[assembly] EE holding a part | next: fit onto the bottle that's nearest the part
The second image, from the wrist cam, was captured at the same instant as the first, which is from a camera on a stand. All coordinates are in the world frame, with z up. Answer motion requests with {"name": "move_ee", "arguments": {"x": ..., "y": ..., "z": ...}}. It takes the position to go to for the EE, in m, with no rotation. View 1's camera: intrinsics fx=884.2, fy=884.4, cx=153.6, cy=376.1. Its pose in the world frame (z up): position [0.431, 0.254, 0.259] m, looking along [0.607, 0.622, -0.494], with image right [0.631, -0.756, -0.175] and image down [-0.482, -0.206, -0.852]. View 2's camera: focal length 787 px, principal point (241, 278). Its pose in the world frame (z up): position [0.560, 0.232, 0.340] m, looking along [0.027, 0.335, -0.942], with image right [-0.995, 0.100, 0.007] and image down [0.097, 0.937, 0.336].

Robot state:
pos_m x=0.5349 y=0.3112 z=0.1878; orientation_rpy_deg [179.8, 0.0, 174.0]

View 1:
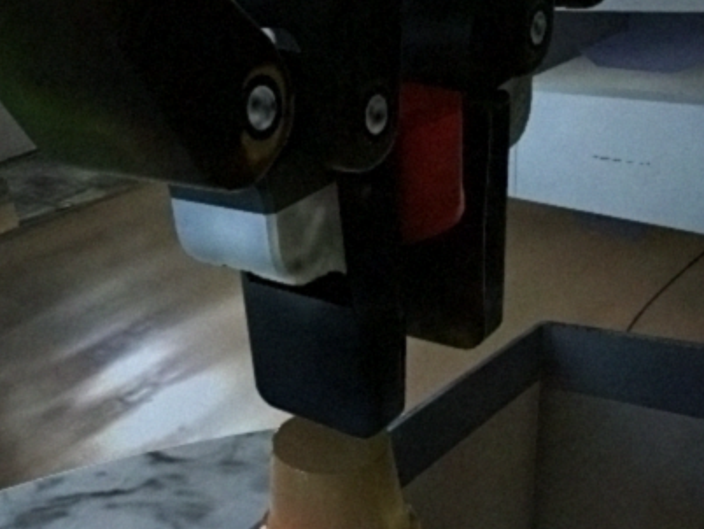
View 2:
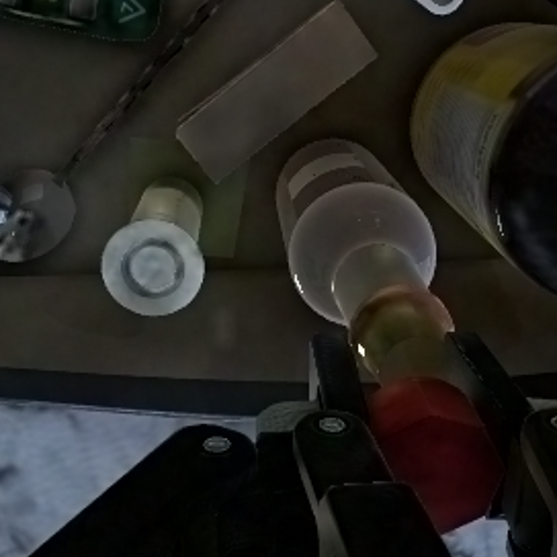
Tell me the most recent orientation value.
[179.8, 0.0, 174.0]

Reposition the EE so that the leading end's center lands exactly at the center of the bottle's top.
{"name": "move_ee", "arguments": {"x": 0.5269, "y": 0.3165, "z": 0.1534}}
